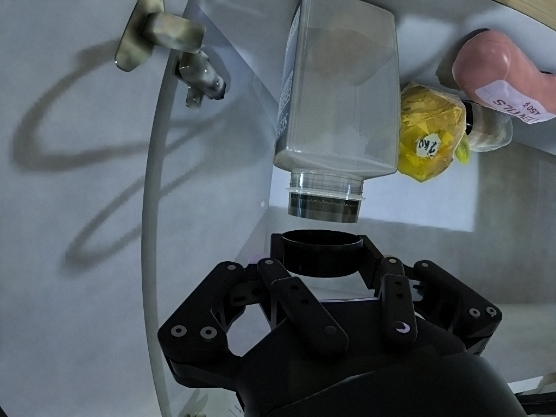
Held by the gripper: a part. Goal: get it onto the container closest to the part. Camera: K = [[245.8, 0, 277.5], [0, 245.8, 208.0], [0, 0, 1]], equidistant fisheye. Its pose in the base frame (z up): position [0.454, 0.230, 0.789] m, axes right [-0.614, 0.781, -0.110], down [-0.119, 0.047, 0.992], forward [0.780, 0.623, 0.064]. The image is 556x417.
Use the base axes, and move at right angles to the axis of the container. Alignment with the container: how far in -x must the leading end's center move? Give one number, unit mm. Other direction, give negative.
-7.6

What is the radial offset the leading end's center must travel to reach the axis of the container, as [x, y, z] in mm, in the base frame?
[7.6, 7.4, 0.0]

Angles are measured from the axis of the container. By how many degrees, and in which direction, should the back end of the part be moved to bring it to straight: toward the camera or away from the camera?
2.0°, toward the camera

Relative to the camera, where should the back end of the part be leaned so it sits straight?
Toward the camera

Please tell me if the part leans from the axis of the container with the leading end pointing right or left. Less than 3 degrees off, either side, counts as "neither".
Left

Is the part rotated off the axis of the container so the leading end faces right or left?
Left

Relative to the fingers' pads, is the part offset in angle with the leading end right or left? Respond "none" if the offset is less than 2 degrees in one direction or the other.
none

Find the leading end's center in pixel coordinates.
[321, 236]

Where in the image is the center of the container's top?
[322, 217]

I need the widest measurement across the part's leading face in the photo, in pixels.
83 px

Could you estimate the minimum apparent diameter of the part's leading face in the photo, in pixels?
16 px

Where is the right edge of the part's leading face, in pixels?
[362, 238]

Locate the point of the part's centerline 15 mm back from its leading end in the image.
[320, 258]

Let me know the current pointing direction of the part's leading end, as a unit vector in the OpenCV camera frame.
[0.03, -1.00, -0.08]

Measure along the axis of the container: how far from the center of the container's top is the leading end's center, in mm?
11.3 mm

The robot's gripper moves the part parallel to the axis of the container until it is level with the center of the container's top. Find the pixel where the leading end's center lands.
[323, 219]

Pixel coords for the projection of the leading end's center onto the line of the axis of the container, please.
[320, 233]
